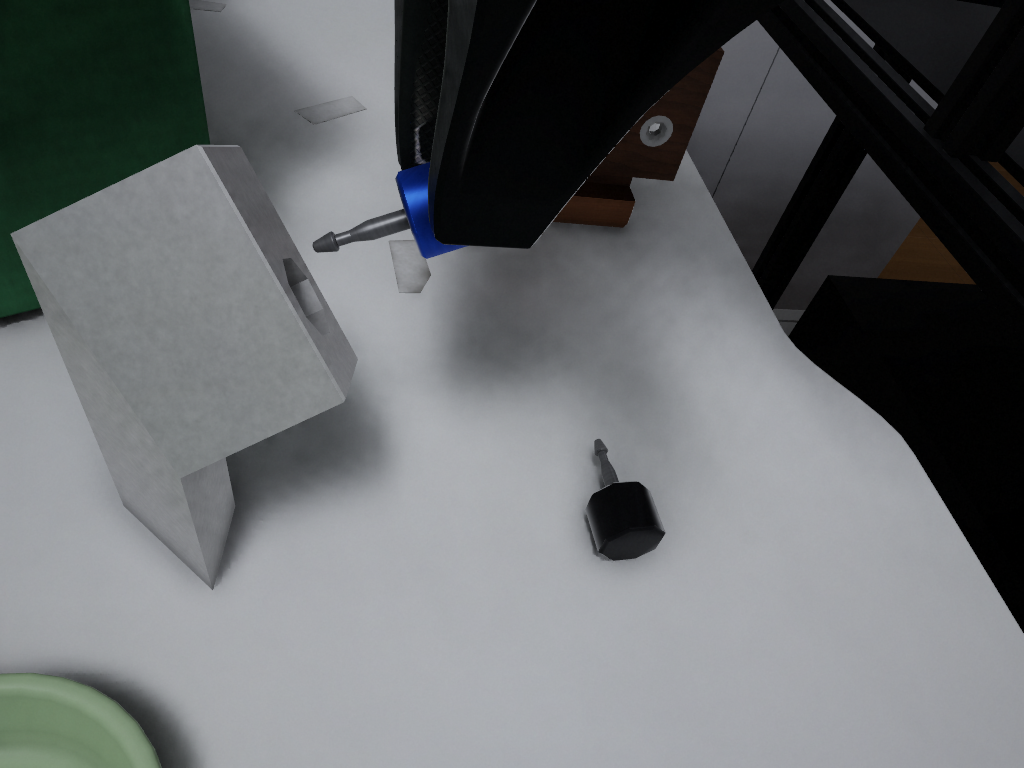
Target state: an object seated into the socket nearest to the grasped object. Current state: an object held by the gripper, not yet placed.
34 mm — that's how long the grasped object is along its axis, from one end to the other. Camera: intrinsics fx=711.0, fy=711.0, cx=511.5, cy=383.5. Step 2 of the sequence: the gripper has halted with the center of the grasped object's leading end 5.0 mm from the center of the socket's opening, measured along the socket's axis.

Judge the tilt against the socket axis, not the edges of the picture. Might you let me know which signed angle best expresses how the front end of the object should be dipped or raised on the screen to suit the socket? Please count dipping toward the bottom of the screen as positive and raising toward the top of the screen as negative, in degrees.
+8°
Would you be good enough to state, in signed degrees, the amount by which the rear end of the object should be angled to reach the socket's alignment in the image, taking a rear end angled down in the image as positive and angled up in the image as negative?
-8°
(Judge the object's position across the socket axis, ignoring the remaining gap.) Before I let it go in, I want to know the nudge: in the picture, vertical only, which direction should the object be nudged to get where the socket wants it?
Down
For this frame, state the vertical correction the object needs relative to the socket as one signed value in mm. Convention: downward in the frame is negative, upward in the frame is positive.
-7.8 mm
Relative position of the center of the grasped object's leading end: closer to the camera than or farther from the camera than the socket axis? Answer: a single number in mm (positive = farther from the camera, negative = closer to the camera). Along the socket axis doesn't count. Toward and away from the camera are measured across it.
3.0
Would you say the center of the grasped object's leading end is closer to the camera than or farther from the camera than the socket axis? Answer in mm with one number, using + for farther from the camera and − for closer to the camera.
3.0
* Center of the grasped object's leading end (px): (313, 247)
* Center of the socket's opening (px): (306, 296)
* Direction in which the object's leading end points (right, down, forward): [-0.95, 0.30, -0.02]
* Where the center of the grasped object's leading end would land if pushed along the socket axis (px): (290, 258)
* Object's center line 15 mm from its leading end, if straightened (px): (382, 215)
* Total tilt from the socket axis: 8°
